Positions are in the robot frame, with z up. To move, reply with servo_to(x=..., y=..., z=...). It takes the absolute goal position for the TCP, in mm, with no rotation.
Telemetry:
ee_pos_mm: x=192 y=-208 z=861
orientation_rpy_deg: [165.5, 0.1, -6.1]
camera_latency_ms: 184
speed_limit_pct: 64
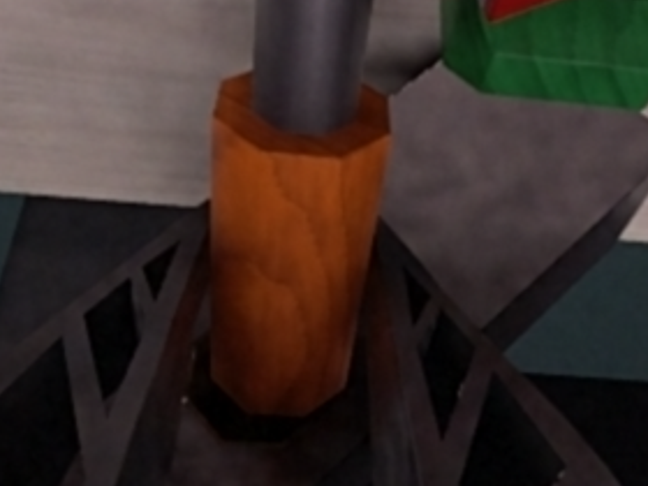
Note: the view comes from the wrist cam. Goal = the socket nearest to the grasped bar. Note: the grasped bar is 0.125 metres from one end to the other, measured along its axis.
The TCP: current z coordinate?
861 mm
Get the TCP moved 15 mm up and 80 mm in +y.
servo_to(x=192, y=-128, z=876)
